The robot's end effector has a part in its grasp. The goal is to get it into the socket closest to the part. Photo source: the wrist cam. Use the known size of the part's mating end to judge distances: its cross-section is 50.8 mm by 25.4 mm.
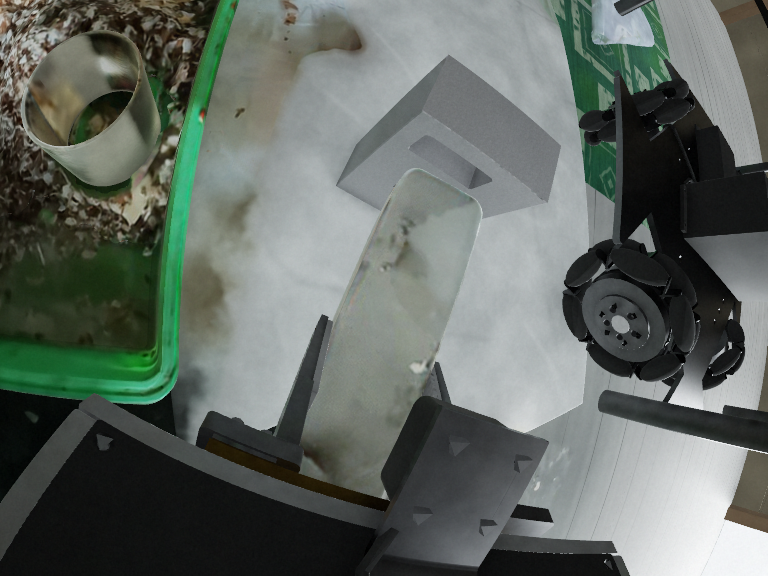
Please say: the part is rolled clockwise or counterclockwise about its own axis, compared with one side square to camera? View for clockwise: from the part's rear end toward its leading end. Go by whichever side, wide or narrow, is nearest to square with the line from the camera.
clockwise
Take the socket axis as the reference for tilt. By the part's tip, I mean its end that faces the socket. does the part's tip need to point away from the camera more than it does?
no
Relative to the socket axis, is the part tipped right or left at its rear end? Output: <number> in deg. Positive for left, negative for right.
-1
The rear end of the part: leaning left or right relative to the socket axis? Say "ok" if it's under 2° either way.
ok
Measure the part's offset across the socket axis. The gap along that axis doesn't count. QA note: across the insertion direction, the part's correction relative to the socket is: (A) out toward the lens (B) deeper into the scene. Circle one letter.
B
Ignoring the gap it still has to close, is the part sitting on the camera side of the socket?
Yes
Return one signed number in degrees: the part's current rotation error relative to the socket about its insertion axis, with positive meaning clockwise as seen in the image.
-10
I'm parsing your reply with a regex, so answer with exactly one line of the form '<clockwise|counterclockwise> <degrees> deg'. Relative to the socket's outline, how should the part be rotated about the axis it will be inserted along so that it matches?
clockwise 10 deg
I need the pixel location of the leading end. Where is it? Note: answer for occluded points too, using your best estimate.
(440, 191)
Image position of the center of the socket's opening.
(450, 163)
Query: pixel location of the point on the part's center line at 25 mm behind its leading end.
(426, 228)
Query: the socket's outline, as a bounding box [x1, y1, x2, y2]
[406, 133, 494, 189]
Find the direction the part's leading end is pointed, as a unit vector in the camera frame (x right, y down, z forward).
[0.36, -0.89, 0.28]
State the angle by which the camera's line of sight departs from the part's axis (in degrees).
57°
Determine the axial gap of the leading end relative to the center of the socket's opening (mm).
26 mm
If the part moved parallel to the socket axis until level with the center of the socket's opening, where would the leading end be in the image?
(454, 156)
